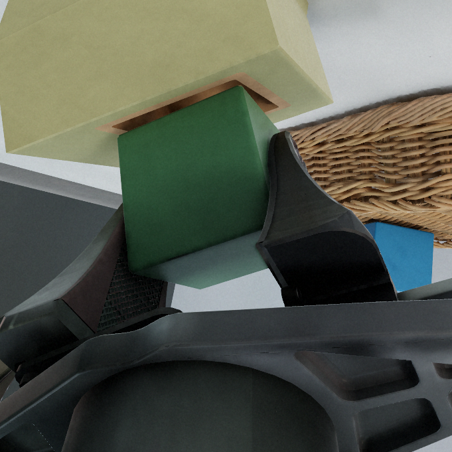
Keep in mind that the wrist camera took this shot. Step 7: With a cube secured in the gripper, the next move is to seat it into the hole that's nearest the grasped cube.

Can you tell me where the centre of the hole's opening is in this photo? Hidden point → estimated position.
(201, 116)

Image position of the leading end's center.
(206, 135)

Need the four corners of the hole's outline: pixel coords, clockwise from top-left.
(110, 126), (235, 78), (279, 107), (176, 143)

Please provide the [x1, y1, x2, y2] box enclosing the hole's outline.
[110, 78, 279, 143]

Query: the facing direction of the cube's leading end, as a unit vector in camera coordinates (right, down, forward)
[-0.20, -0.84, 0.49]

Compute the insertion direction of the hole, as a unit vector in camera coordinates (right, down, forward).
[-0.24, -0.93, 0.26]

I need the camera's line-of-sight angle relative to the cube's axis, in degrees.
61 degrees

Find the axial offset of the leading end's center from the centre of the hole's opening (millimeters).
8.8 mm

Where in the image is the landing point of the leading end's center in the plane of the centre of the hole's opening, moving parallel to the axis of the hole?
(201, 114)

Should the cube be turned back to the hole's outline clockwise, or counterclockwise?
counterclockwise

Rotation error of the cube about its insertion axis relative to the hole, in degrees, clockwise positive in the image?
+3

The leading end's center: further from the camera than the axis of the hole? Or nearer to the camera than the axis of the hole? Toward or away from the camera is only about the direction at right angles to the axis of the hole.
nearer

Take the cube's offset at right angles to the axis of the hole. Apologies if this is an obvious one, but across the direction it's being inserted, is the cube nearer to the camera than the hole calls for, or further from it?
nearer

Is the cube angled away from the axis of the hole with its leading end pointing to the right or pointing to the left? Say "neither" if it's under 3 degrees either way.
neither

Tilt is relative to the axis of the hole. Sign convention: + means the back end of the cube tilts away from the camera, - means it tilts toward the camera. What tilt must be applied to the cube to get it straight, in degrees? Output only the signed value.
+14

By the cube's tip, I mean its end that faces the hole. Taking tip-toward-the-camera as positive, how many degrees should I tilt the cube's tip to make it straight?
14 degrees

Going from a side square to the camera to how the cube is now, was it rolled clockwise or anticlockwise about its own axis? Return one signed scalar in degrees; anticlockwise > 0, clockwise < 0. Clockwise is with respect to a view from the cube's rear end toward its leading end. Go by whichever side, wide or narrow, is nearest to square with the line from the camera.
20

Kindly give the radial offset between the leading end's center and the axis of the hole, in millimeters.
2.3 mm
